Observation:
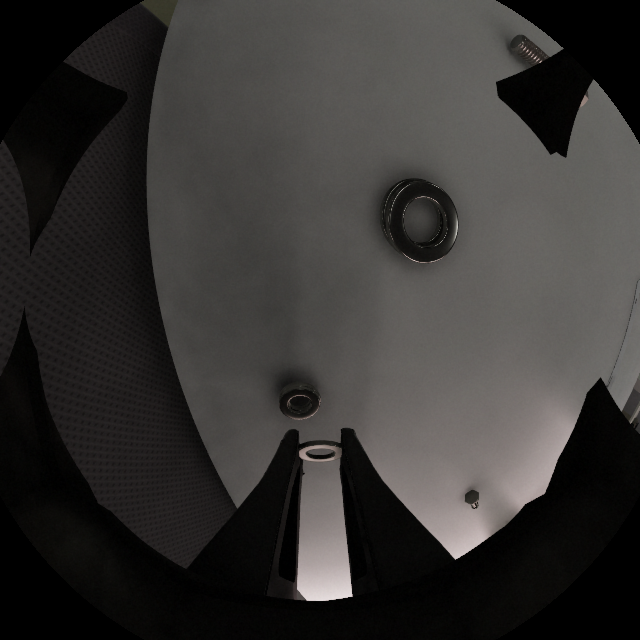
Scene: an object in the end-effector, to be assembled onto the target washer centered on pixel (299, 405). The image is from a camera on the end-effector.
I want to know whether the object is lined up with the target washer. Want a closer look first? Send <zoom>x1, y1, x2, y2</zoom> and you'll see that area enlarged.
<zoom>260, 370, 380, 490</zoom>
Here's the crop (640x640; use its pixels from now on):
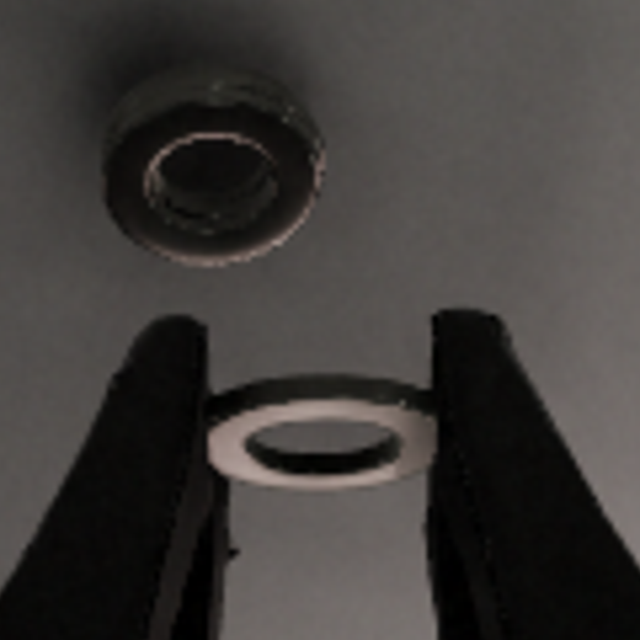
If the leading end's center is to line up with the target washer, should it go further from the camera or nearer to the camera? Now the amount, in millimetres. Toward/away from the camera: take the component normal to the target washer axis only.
Nearer, 2 mm
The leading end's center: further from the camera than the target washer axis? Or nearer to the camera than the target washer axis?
Further
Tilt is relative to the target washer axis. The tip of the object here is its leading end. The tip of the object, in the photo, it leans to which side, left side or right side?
right
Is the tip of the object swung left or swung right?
It's swung right.
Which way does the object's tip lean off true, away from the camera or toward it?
Toward
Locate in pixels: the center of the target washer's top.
(211, 188)
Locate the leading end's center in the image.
(321, 426)
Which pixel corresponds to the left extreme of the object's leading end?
(189, 428)
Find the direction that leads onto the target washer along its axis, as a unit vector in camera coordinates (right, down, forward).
[-0.13, -0.34, 0.93]
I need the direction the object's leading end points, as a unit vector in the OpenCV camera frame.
[-0.02, -0.61, 0.79]
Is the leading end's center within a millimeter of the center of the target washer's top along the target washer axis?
No
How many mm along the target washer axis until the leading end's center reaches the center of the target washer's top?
27 mm
